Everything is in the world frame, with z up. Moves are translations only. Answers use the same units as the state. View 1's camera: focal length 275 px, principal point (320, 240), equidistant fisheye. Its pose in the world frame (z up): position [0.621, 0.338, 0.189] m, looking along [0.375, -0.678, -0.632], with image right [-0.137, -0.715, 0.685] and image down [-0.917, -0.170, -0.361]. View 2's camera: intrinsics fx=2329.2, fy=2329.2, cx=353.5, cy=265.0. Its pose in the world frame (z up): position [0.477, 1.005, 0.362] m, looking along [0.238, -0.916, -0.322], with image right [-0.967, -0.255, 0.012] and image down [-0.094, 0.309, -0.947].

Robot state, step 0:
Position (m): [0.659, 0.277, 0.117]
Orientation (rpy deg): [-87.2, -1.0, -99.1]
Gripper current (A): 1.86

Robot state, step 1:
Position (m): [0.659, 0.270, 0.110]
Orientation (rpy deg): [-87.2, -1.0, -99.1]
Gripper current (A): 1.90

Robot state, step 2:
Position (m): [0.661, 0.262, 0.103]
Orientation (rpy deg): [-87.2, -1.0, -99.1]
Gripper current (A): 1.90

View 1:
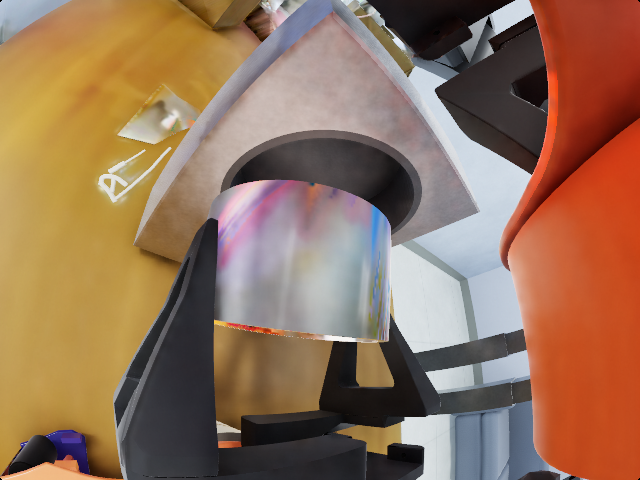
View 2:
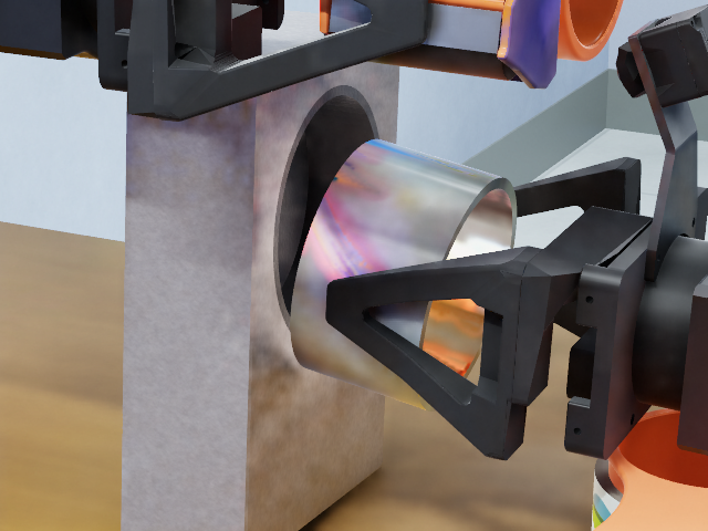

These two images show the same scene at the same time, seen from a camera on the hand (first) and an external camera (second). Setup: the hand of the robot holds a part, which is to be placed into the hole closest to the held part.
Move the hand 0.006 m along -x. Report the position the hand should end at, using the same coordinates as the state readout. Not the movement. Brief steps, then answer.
Now at [0.661, 0.262, 0.103]
Move by [-0.006, 0.000, 0.000]
x: 0.661 - 0.006 = 0.655
y: 0.262 + 0.000 = 0.262
z: 0.103 + 0.000 = 0.103
Final answer: [0.655, 0.262, 0.103]
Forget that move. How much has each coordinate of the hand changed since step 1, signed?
[0.002, -0.008, -0.007]
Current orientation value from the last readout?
[-87.2, -1.0, -99.1]
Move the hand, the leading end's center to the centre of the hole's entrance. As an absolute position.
[0.668, 0.258, 0.115]
